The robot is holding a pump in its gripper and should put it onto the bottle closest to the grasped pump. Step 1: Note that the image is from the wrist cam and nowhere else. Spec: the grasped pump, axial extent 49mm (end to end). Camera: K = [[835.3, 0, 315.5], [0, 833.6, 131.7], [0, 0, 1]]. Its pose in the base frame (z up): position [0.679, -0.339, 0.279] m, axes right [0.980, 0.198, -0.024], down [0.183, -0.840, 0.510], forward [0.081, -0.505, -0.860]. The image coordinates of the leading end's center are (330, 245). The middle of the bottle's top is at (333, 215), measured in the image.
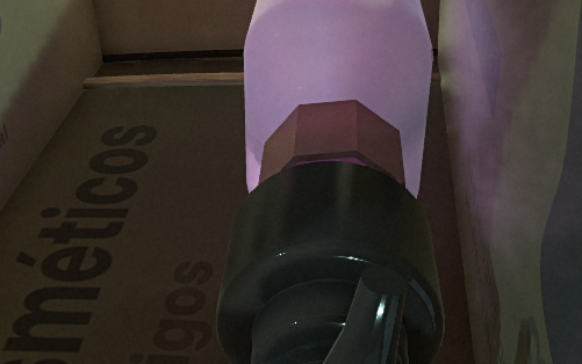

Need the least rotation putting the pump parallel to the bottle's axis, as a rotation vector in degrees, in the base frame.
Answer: [0, 0, 0]

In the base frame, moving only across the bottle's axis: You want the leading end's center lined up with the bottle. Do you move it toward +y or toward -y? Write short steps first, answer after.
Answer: Move to the right ≈ 0.5 mm, along [0.98, 0.20, 0.00]
Move away from the viewer ≈ 1.7 mm, along [0.20, -0.98, 0.00]
y: 0.5 × 0.2 + 1.7 × -0.98 = -1.6 mm
Answer: -y

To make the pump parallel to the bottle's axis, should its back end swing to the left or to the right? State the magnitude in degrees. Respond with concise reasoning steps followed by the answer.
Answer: Leading end at (330, 245)
20 mm back along its center line: (329, 326)
If it were straight, that would be at (329, 326)
The difference has a component of 0.6 px to the right
At about 6.47 px/mm, that's 0.6 / 6.47 = 0.1 mm
Its back end leans asin(0.1 / 20) = 0° that way
Answer: 0 degrees

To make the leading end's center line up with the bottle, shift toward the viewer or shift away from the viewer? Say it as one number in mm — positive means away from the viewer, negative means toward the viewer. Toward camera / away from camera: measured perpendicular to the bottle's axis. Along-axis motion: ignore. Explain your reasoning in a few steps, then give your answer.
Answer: Leading end at (330, 245), bottle at (333, 215)
Gap along the axis ≈ 11.1 mm
Pushed straight on, it lands at (331, 208)
Its miss has a component of 7.4 px toward the viewer
Scale that way ≈ 4.33 px/mm
Offset = 7.4 / 4.33 = 1.7 mm
Answer: 1.7

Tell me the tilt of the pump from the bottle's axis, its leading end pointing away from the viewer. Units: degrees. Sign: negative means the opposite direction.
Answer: 0

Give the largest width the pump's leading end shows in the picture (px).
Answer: 201

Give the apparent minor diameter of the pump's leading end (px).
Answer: 158
